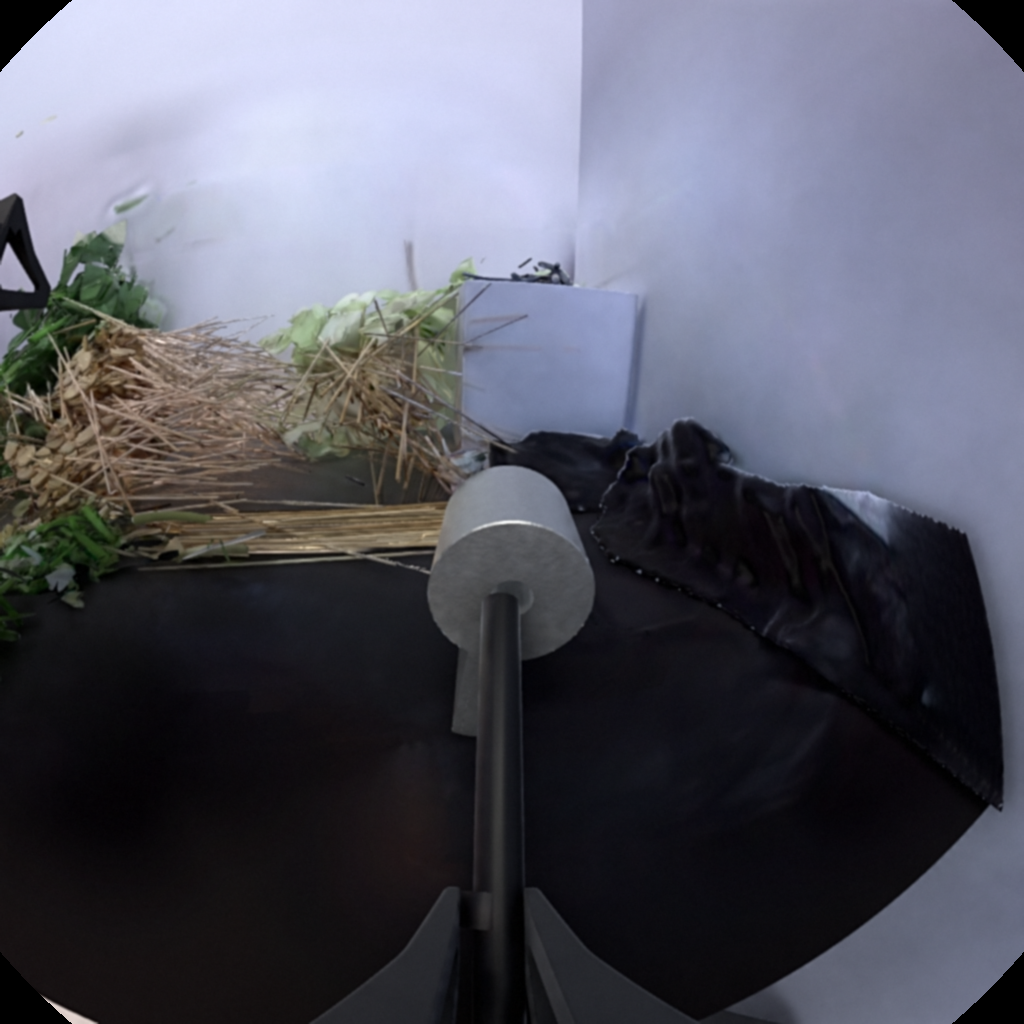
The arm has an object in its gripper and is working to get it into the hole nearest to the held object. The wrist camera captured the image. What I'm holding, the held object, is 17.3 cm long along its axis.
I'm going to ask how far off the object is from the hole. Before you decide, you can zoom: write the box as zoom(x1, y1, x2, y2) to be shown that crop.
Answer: zoom(420, 540, 600, 720)
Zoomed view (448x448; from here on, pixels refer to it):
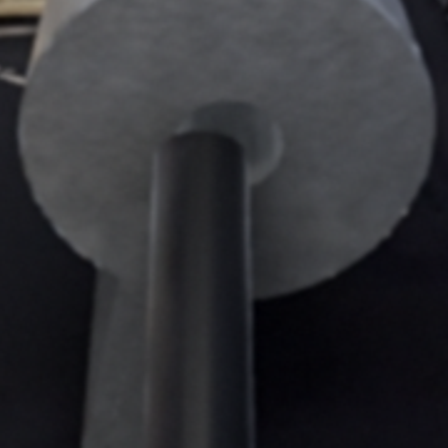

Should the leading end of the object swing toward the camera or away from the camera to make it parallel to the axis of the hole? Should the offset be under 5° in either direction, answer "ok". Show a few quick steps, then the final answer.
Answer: Leading end at (200, 157)
30 mm back along its center line: (198, 360)
If it were straight, that would be at (205, 306)
The difference has a component of 64.3 px away from the camera
At about 6.27 px/mm, that's 64.3 / 6.27 = 10.3 mm
Its rear end leans asin(10.3 / 30) = 20° that way, so its leading end points toward the camera
Answer: away

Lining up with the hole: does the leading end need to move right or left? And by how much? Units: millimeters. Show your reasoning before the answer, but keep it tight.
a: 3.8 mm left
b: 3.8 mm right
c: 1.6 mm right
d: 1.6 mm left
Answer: Leading end at (200, 157), hole at (228, 146)
Gap along the axis ≈ 2.4 mm
Pushed straight in, it lands at (200, 147)
Its miss has a component of 28.0 px left
Scale that way ≈ 7.42 px/mm
Offset = 28.0 / 7.42 = 3.8 mm
Answer: b
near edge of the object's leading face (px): (198, 129)
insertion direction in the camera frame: [-0.04, -0.39, 0.92]
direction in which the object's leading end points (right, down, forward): [0.00, -0.68, 0.73]
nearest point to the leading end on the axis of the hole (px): (229, 156)
